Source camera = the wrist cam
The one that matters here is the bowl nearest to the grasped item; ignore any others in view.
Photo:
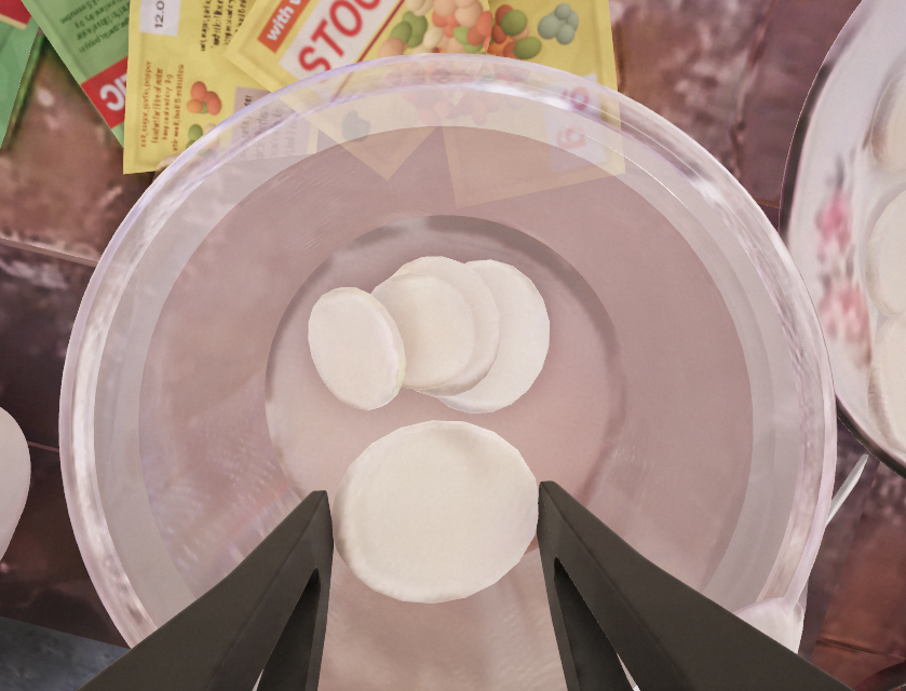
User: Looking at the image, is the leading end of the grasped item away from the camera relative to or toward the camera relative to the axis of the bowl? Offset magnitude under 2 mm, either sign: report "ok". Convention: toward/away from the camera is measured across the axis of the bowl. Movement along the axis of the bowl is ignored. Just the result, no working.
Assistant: Away
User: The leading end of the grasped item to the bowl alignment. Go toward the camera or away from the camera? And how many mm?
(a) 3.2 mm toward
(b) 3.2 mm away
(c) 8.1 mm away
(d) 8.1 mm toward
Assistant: d
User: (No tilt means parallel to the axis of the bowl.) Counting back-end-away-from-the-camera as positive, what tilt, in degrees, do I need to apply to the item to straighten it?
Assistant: 5 degrees
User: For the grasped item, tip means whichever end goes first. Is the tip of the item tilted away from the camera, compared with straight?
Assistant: Yes
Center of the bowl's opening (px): (438, 462)
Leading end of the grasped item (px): (435, 507)
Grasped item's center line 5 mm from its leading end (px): (435, 515)
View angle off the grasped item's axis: 19°
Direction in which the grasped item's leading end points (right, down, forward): [0.01, -0.04, 1.00]
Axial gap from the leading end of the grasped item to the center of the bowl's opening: 6.0 mm
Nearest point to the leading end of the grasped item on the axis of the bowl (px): (437, 472)
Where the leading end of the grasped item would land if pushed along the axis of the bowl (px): (436, 496)
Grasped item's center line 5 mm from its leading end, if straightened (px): (434, 517)
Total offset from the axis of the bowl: 8.1 mm
